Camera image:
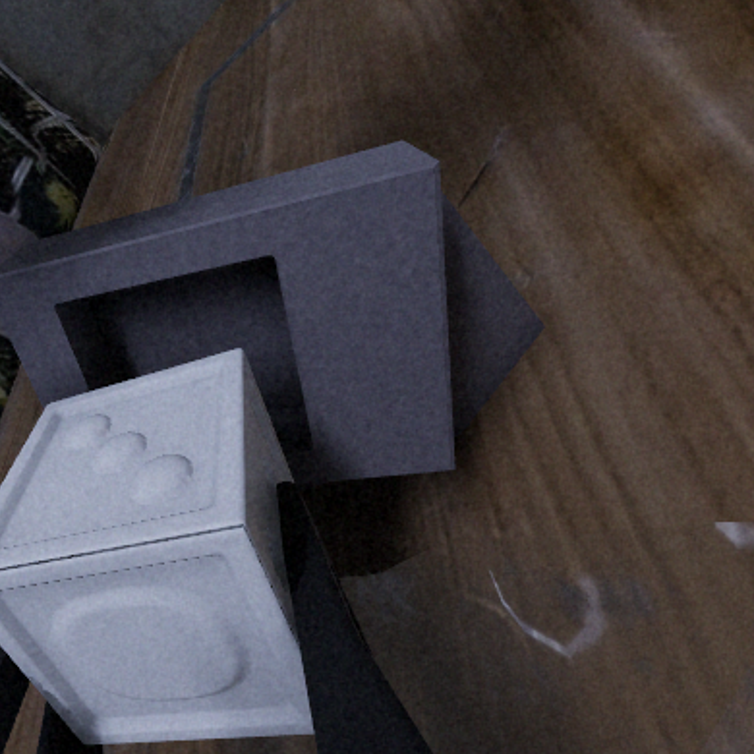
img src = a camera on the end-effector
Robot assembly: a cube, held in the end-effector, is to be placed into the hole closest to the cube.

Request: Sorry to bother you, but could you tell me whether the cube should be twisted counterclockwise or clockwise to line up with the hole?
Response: Clockwise
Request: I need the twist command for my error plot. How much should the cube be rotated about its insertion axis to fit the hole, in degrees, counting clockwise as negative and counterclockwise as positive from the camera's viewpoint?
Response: -6°
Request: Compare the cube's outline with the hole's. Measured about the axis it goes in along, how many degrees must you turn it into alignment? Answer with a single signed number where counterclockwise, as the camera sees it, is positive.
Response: -6 degrees
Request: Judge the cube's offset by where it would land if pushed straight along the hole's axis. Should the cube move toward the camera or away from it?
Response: toward
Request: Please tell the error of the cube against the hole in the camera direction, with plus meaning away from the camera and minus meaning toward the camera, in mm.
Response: +21.3 mm
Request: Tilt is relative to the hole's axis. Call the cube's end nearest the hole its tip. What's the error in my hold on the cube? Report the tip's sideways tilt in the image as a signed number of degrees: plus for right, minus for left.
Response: -2°
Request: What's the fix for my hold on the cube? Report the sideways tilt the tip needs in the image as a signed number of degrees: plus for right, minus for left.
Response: 2°
